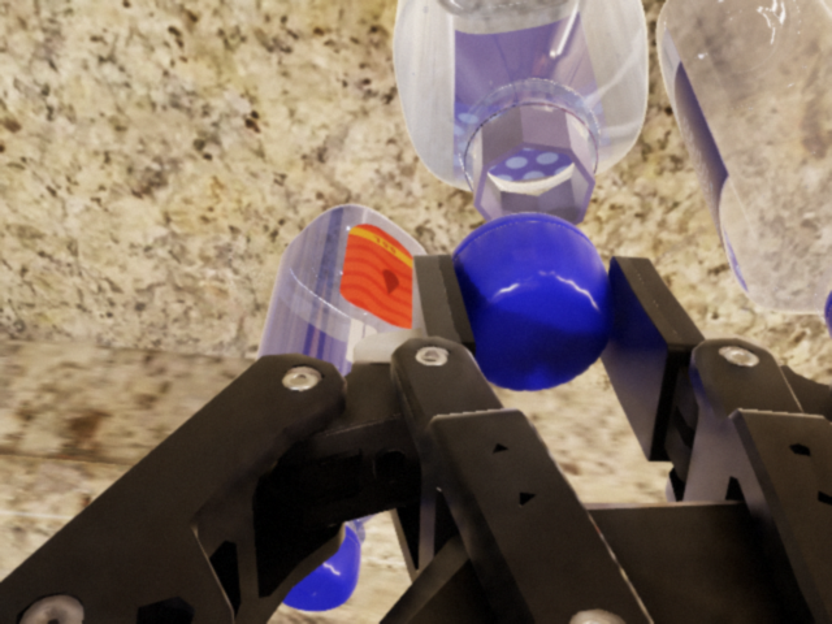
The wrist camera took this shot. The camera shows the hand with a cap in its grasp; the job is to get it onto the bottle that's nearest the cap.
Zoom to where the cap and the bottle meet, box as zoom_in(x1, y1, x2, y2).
zoom_in(320, 70, 680, 430)
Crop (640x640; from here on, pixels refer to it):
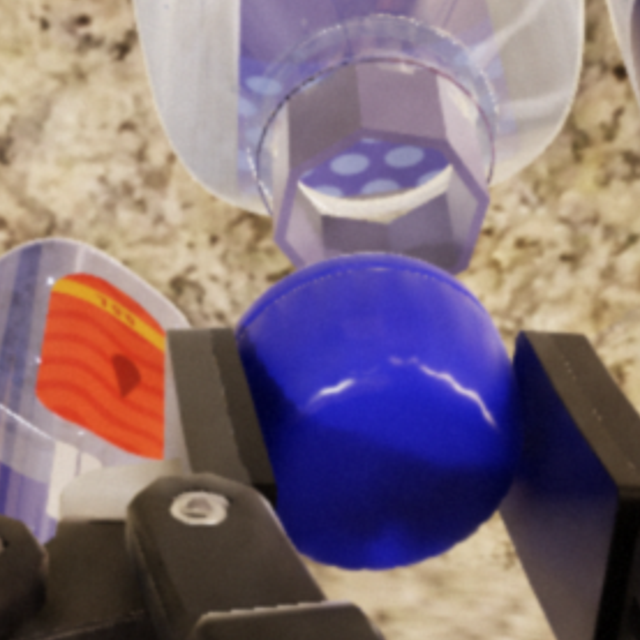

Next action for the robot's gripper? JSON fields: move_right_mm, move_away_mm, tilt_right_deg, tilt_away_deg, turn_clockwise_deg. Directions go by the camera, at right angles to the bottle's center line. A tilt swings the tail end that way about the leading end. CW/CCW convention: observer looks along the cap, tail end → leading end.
{"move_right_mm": 4.3, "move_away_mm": -2.4, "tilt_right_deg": -5, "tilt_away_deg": 3, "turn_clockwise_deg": 0}
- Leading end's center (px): (356, 365)
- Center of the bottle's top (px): (380, 221)
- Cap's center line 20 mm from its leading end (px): (384, 478)
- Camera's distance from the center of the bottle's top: 19.8 cm
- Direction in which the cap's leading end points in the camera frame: [-0.05, -0.61, 0.79]
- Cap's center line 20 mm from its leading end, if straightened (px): (366, 487)
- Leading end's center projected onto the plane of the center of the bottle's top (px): (346, 241)
